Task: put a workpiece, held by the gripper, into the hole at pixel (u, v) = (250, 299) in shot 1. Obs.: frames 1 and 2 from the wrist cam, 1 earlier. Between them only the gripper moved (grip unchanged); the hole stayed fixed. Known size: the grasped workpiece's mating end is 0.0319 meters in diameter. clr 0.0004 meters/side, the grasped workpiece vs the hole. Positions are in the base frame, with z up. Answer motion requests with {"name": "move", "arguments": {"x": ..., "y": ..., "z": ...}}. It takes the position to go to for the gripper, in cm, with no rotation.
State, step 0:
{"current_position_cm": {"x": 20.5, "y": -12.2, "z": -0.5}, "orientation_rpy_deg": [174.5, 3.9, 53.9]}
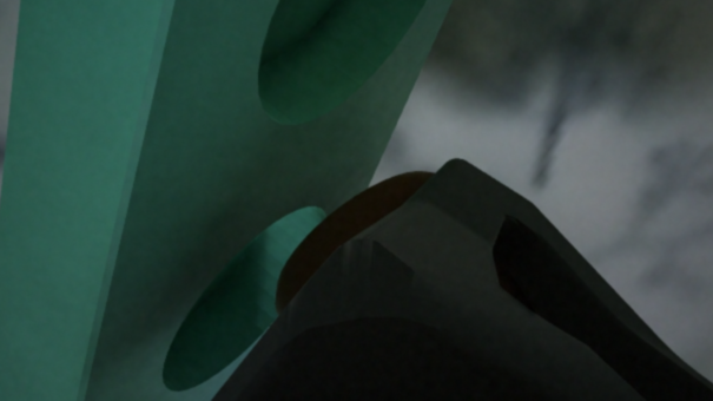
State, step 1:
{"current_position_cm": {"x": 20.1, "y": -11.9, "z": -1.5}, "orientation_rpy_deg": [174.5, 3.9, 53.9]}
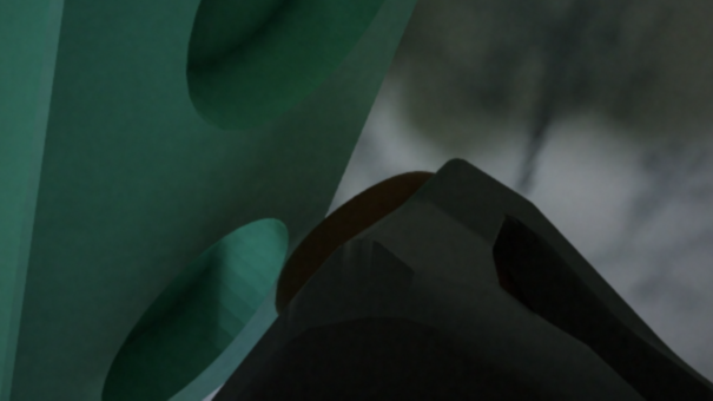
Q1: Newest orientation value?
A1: [174.5, 3.9, 53.9]
